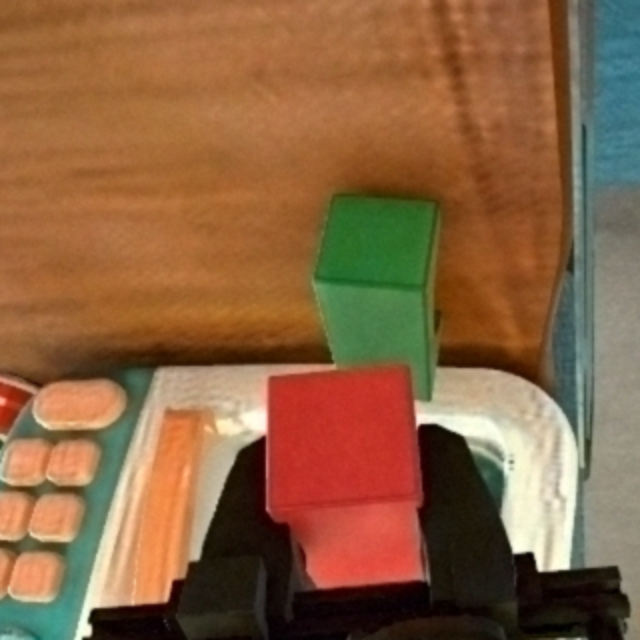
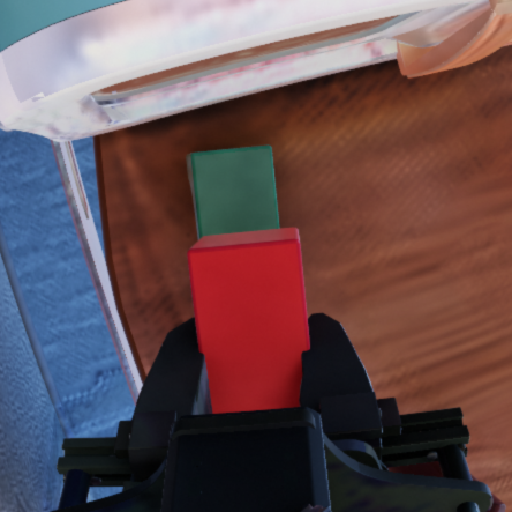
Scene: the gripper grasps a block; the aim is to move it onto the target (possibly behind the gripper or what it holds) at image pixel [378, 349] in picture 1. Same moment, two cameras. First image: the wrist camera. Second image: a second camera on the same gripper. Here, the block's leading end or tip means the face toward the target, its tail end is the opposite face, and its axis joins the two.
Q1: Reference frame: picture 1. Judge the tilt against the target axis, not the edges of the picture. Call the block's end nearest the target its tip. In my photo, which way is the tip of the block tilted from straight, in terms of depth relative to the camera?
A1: Away from the camera

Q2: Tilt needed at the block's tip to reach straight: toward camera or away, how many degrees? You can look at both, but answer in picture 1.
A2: Toward, 2°

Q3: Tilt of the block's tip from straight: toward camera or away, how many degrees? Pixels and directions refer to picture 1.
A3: Away, 2°

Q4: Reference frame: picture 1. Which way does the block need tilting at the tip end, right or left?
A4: Right

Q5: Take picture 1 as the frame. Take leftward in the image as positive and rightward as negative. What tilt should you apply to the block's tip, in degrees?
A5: -12°

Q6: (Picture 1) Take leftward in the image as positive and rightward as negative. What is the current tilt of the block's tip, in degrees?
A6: 12°

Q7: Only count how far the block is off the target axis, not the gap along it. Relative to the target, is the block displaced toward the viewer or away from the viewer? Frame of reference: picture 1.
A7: Toward the viewer
